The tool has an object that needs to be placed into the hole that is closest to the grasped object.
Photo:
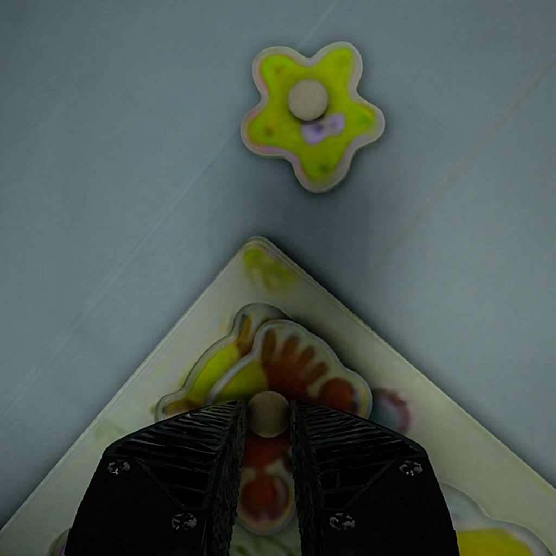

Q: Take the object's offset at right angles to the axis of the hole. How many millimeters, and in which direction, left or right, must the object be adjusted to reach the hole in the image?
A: 10 mm, left

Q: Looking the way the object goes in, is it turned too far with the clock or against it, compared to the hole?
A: Against it

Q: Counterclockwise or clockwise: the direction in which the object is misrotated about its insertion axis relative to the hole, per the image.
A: counterclockwise

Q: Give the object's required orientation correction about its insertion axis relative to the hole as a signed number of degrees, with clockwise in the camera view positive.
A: 4°

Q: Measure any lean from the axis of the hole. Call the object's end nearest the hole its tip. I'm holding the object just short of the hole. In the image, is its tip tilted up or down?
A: Down

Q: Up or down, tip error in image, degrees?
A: Down 13°

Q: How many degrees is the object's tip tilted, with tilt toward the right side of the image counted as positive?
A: -10°

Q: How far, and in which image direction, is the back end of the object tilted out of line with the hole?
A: 10° to the right

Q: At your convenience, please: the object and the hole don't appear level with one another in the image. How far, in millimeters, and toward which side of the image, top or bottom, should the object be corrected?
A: Toward the top, 5 mm

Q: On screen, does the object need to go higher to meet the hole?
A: Yes

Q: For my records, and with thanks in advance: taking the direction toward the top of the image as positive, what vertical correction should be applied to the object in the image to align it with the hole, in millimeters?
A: +5 mm
